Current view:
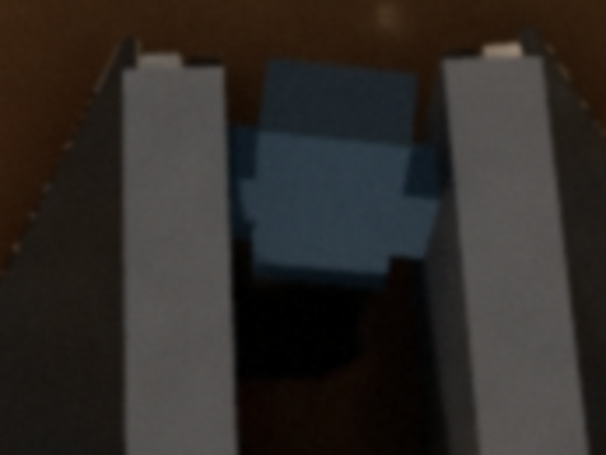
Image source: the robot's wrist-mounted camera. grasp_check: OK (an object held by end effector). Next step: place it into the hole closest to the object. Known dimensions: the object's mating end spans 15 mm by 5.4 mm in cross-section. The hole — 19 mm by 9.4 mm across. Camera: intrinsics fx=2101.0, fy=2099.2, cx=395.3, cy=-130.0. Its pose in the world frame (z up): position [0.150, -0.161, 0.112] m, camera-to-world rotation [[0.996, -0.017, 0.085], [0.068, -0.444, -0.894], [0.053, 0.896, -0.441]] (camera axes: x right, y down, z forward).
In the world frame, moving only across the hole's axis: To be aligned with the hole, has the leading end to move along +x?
no
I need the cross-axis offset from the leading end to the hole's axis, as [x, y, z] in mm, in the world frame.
[-5.8, 0.0, 2.3]
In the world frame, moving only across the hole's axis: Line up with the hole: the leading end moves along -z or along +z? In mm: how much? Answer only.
2 mm +z
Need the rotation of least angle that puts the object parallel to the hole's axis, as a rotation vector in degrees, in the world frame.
[5, 0, 1]
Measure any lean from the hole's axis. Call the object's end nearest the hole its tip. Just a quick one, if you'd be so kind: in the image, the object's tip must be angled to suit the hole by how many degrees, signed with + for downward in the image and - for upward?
-5°
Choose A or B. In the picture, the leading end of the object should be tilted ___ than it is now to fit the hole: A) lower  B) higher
B
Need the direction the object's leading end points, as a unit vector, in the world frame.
[-0.01, -1.00, 0.10]
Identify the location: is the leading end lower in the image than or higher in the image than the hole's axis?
higher
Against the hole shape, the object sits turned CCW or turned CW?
CW
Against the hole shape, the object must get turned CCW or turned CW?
CCW
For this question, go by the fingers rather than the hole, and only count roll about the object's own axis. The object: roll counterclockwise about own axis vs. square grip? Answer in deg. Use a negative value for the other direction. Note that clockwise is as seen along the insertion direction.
-9
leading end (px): (321,247)
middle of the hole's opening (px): (237,314)
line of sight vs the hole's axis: 14°
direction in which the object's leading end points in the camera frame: [-0.07, 0.53, 0.85]
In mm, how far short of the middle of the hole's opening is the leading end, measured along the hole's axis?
Unclear from nearly end-on: roughly 1 to 17 mm. A look from the side would help.
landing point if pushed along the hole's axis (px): (317,280)
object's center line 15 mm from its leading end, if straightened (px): (330,179)
